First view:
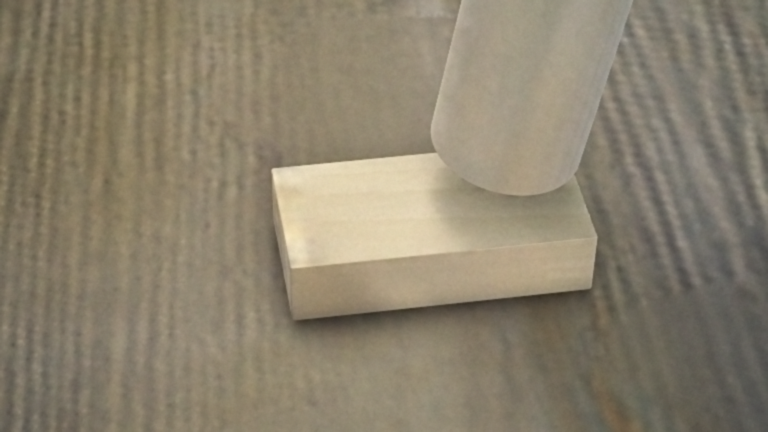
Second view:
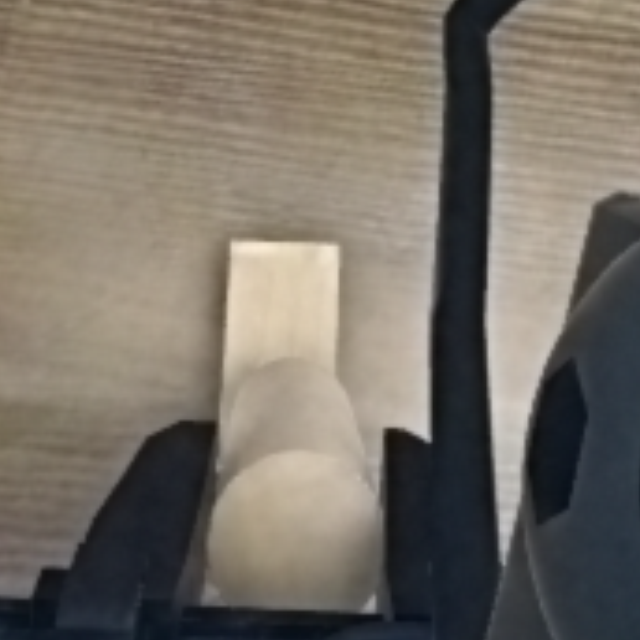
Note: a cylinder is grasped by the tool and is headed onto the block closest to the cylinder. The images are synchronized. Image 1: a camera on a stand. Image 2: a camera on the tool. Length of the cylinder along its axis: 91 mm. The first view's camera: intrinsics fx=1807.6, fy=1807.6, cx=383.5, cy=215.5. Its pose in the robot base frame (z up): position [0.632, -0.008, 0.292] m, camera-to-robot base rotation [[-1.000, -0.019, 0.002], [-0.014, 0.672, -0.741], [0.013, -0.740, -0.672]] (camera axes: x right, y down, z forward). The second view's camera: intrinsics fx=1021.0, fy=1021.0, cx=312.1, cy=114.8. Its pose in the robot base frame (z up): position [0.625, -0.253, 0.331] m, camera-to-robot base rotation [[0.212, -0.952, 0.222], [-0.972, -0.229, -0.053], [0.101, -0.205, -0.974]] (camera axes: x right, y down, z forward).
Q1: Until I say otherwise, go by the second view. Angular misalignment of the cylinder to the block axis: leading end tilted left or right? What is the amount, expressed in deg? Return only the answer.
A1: right, 4.3 degrees
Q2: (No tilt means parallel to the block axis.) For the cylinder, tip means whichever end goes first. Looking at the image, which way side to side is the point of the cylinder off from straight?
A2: Right
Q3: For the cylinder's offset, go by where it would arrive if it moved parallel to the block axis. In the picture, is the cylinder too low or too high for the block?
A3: It's too low in the picture.
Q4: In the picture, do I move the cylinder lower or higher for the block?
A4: Move it higher in the picture.
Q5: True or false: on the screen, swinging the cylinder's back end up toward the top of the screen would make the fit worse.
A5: False
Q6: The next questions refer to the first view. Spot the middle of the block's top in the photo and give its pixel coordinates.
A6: (431, 201)
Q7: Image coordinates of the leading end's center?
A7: (505, 141)
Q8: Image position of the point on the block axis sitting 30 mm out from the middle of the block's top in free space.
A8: (436, 81)
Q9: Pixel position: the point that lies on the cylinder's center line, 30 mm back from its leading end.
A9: (540, 22)
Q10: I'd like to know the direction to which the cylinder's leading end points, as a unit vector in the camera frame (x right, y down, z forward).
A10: [-0.16, 0.70, 0.70]
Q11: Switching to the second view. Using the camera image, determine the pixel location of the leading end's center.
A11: (291, 418)
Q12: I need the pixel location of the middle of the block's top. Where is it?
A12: (280, 355)
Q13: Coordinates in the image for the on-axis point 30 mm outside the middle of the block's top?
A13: (289, 358)
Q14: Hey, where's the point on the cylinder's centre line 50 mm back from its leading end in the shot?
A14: (293, 474)
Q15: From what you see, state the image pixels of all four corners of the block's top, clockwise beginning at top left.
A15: (230, 238), (340, 243), (333, 477), (217, 474)
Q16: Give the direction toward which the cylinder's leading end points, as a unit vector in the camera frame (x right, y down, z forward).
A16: [-0.03, 0.07, 1.00]
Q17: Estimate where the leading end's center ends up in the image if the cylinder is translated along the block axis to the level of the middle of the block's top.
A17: (288, 414)
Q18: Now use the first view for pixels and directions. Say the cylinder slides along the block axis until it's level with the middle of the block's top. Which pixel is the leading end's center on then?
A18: (502, 185)
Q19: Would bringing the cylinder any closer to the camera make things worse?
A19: No
